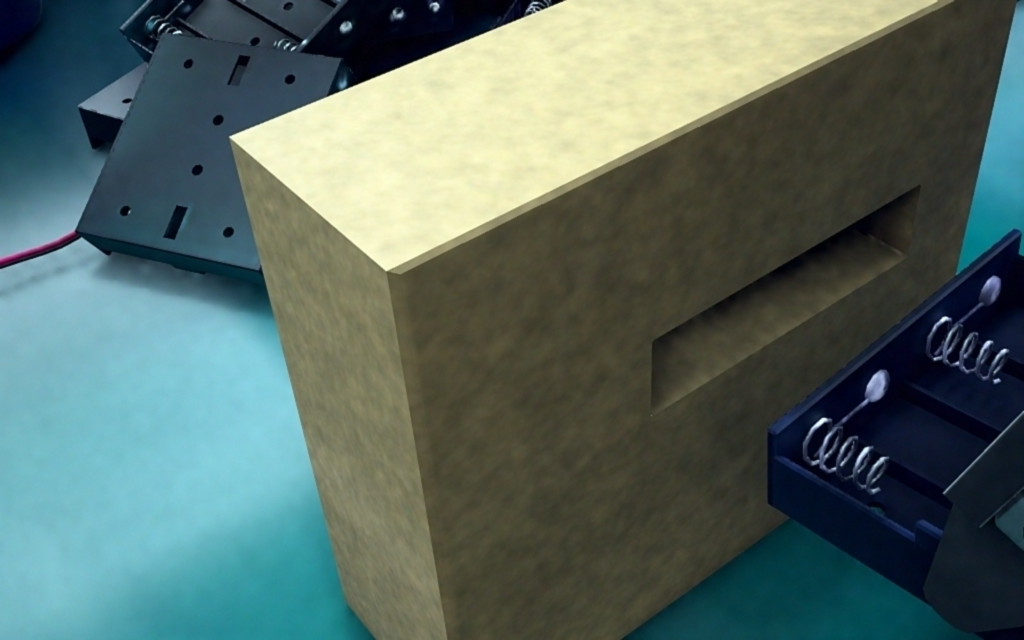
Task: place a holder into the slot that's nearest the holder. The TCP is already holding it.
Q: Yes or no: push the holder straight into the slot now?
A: No. Swing the holder's rear end 6° toward the bottom of the picture, pivoting on its leading end. Twist it 2° clockwise, as seen from its rear end. Then guide it straight in.
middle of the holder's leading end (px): (892, 356)
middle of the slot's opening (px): (791, 295)
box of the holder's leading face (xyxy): [761, 225, 1010, 502]
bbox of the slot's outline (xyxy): [650, 183, 921, 417]
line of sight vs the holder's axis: 66°
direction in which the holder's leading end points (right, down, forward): [-0.65, -0.40, 0.65]
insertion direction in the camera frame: [-0.60, -0.48, 0.63]
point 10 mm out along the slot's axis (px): (837, 324)

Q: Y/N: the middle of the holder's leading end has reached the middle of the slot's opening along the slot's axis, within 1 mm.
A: no
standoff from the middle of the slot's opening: 21.1 mm
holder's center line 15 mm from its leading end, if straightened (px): (973, 407)
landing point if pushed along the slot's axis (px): (791, 293)
